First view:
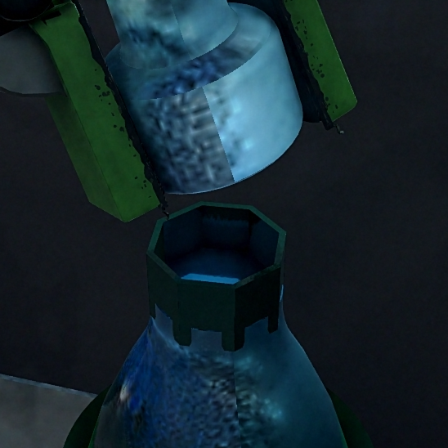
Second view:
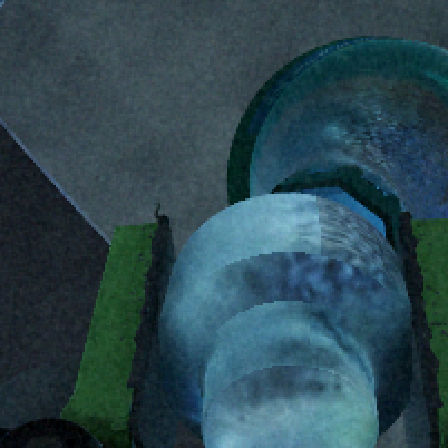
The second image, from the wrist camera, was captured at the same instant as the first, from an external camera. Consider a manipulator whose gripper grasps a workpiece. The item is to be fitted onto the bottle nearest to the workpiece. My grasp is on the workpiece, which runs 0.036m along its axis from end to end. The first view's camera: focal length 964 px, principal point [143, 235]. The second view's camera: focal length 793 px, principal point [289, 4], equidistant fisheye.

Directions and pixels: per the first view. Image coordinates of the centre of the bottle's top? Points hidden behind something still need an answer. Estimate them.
[216, 242]
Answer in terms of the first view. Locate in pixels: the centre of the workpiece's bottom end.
[214, 140]
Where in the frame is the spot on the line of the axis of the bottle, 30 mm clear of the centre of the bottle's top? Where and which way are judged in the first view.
[216, 116]
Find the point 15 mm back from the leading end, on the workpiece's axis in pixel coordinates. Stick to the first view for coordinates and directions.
[191, 73]
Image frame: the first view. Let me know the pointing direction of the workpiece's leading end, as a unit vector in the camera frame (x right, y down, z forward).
[0.32, 0.76, 0.57]
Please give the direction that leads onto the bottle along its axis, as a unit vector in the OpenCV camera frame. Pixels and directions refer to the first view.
[0.05, 0.78, 0.62]
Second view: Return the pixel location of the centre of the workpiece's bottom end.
[287, 300]
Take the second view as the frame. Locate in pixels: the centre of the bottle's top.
[318, 256]
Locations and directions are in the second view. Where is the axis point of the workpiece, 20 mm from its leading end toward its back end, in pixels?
[288, 368]
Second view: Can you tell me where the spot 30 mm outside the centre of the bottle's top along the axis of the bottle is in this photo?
[276, 308]
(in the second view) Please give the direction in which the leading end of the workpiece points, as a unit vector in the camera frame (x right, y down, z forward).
[-0.01, -0.08, 1.00]
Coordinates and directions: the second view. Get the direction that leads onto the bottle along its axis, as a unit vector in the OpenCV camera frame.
[0.23, 0.06, 0.97]
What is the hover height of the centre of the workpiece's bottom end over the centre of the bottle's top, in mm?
24.5 mm
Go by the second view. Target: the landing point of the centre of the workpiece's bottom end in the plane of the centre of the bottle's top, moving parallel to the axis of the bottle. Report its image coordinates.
[319, 258]
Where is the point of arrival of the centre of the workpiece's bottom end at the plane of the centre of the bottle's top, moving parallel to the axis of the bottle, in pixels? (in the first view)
[214, 241]
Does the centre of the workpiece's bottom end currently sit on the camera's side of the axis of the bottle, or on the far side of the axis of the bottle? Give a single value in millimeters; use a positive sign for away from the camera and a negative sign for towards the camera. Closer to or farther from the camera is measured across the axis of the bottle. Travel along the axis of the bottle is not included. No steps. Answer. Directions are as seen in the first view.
0.3
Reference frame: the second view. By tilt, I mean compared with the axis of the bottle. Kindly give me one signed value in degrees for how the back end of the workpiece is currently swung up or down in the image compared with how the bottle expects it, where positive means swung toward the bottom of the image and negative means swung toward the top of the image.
+8°
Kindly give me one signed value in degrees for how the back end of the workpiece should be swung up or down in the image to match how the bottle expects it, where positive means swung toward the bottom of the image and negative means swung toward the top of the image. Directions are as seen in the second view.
-8°
